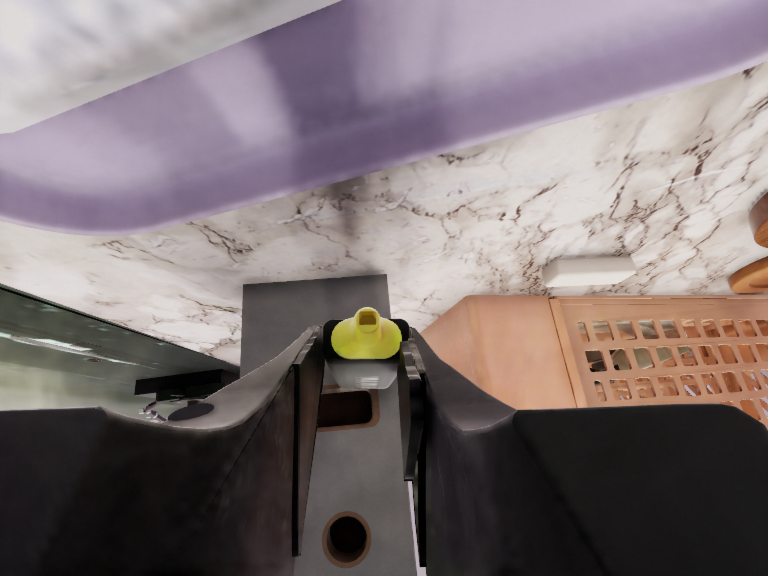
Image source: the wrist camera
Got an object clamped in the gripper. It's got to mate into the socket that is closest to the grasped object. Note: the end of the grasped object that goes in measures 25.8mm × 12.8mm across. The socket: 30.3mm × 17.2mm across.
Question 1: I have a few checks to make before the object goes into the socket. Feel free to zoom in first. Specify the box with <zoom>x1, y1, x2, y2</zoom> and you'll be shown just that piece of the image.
<zoom>270, 320, 470, 520</zoom>
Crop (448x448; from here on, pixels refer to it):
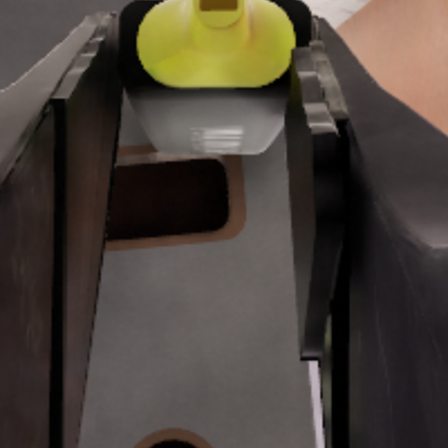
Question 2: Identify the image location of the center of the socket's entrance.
(156, 194)
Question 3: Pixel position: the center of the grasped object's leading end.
(211, 127)
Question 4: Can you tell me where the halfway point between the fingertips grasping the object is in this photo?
(216, 5)
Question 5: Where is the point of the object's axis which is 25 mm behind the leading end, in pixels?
(212, 105)
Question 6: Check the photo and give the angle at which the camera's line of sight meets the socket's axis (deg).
7
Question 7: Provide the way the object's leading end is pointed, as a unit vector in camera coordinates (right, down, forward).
[-0.05, 0.37, 0.93]
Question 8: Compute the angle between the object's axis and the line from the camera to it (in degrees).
9
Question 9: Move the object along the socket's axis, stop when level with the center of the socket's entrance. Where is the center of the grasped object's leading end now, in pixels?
(211, 128)
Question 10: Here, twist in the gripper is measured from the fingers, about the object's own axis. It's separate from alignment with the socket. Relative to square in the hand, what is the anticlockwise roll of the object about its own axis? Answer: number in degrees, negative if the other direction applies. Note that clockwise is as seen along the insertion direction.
1
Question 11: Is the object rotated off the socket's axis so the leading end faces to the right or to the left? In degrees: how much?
1 degree left
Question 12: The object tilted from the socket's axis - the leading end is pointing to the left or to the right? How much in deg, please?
1 degree left
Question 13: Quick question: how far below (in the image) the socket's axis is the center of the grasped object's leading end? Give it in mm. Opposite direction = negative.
-13.9
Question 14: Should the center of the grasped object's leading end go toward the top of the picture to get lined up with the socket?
no
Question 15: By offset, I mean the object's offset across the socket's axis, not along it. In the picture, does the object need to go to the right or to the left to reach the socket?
It needs to go to the left.
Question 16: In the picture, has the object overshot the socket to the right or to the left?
It has overshot to the right.
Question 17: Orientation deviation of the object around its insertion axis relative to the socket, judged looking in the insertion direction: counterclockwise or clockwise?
clockwise
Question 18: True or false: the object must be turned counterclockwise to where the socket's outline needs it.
True
